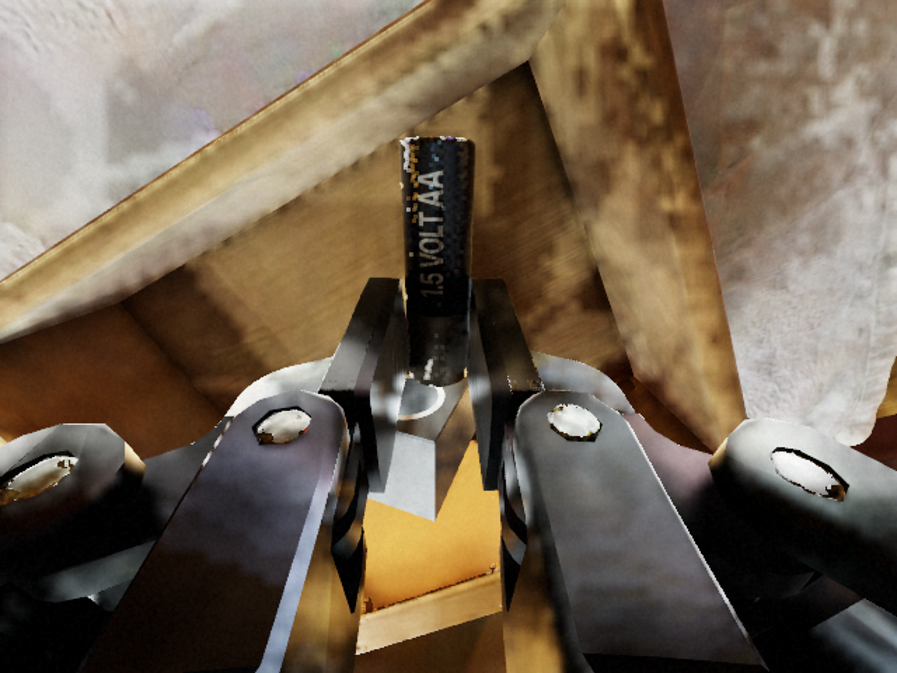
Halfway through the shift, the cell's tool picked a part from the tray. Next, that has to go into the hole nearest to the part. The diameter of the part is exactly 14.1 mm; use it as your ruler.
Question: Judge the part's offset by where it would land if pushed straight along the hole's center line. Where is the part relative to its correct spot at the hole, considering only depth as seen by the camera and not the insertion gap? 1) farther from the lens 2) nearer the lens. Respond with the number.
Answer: 1
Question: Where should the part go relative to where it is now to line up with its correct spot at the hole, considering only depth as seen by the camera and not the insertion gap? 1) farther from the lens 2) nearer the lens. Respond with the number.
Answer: 2
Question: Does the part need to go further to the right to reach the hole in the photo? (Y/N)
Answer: N
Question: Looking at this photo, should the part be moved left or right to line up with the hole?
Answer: It should be moved left.
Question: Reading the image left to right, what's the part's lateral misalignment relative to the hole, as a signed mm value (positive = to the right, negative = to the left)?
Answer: +7.6 mm
